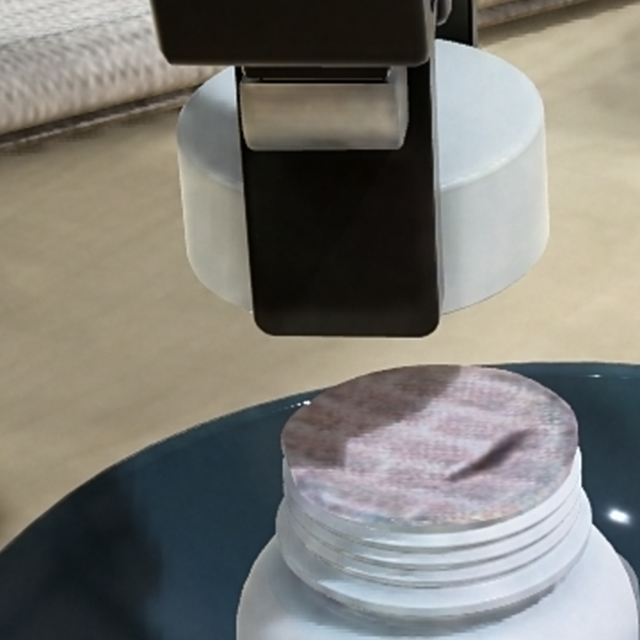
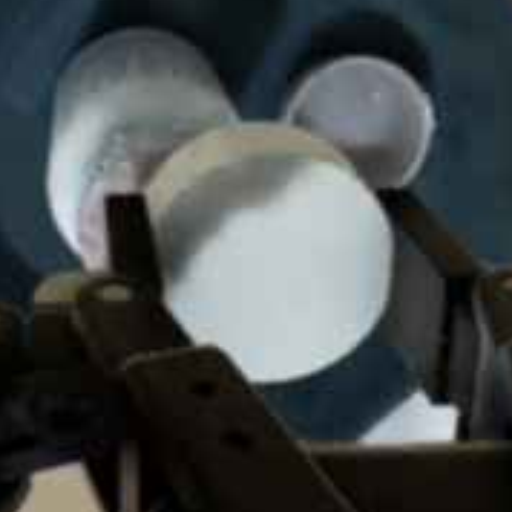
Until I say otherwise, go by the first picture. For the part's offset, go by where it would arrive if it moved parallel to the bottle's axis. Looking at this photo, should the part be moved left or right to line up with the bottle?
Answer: It should be moved right.
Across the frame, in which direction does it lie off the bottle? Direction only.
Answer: left
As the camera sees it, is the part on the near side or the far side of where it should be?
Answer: the far side
